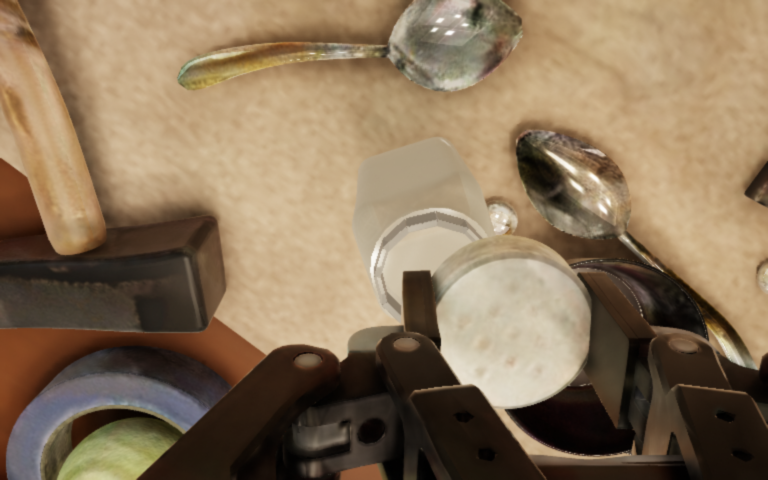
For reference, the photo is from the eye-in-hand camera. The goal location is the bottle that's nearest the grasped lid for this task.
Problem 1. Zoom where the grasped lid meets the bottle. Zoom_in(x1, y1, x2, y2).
zoom_in(350, 100, 700, 450)
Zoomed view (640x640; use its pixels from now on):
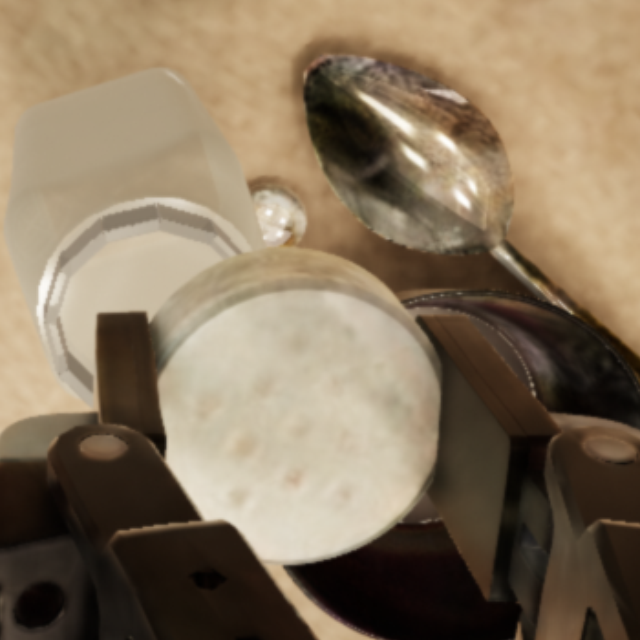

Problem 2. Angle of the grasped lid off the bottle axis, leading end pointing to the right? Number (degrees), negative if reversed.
-1

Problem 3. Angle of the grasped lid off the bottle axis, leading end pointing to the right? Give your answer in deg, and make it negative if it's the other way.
-1

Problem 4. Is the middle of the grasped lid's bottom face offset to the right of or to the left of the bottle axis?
right

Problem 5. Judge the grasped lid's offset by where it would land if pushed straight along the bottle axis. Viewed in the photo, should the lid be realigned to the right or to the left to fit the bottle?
Left

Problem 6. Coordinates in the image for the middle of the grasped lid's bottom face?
(274, 382)

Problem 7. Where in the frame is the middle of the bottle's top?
(155, 326)

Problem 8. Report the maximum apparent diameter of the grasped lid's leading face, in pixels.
293 px

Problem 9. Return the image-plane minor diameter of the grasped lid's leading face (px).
260 px

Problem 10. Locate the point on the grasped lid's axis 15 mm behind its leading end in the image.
(294, 427)

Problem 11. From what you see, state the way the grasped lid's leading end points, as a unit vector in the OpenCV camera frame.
[-0.01, -0.30, 0.95]

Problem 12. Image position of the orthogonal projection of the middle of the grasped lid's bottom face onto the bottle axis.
(166, 384)

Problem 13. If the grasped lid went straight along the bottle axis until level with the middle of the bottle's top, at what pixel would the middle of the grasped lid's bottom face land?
(250, 323)
